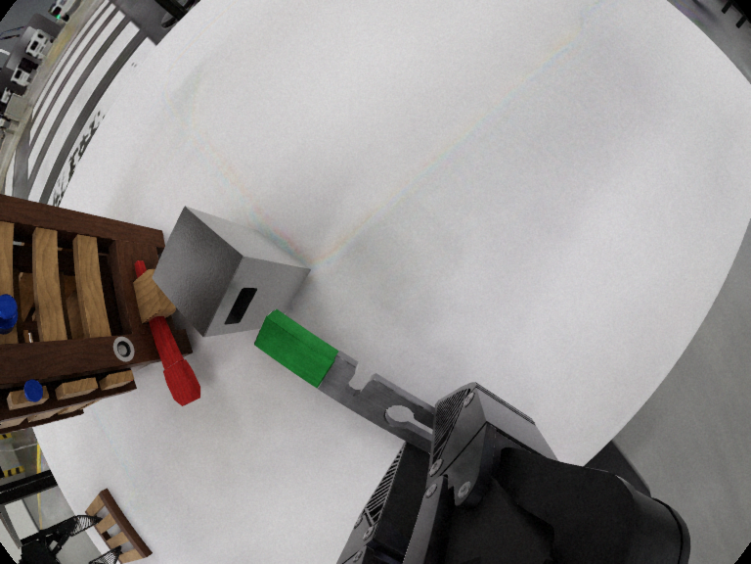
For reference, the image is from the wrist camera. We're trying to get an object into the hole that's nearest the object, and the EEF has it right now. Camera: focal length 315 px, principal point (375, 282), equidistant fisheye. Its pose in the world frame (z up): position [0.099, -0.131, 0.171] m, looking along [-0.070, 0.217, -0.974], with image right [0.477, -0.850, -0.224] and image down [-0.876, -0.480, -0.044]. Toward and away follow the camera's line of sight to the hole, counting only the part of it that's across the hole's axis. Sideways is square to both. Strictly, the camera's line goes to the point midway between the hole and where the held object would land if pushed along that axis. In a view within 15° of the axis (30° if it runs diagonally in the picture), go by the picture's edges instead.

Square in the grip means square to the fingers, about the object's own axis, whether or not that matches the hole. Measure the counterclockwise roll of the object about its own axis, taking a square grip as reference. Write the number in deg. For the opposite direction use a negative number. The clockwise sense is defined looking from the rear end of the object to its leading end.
16
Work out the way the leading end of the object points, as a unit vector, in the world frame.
[0.07, 0.98, 0.18]
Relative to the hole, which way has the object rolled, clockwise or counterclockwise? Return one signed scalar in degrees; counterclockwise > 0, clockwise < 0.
15
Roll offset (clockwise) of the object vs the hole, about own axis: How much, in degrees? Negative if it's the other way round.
-15
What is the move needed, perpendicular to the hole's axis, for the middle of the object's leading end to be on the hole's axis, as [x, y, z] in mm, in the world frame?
[-0.3, 0.0, -0.3]
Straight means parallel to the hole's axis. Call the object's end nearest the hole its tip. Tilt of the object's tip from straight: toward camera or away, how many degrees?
Toward, 9°
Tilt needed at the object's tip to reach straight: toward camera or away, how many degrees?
Away, 9°
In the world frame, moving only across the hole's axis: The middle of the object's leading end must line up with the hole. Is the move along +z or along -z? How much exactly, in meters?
0.0003 m -z
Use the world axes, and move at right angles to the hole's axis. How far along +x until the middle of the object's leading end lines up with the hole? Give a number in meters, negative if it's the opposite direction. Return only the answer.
-0.0003
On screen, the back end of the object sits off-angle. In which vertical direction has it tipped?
Up
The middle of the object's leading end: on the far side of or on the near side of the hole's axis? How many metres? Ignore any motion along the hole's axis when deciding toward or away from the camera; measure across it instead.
0.0004 m to the near side
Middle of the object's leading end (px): (264, 326)
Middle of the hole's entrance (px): (240, 306)
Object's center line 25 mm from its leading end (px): (310, 358)
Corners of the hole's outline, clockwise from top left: (242, 287), (258, 288), (239, 323), (223, 324)
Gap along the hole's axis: 0.0162 m
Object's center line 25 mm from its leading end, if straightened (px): (306, 361)
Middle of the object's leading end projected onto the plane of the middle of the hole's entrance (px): (240, 305)
